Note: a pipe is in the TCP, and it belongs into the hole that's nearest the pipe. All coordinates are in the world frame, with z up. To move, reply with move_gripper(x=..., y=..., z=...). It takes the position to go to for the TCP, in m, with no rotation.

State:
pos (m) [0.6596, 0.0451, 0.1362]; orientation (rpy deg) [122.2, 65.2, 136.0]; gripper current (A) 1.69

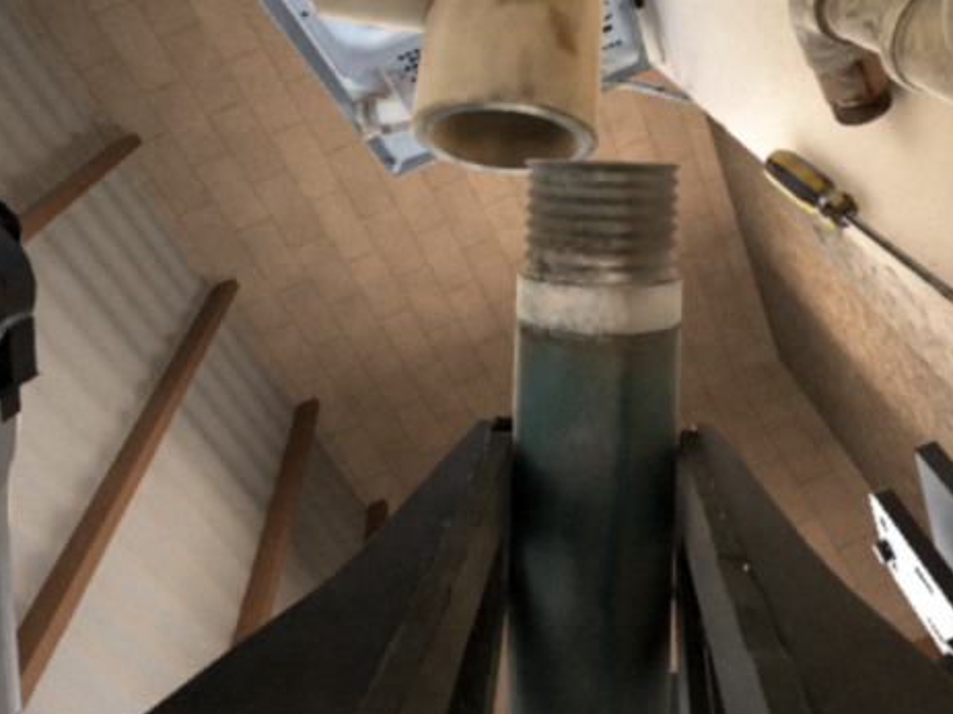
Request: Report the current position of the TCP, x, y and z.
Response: [0.6596, 0.0451, 0.1362]
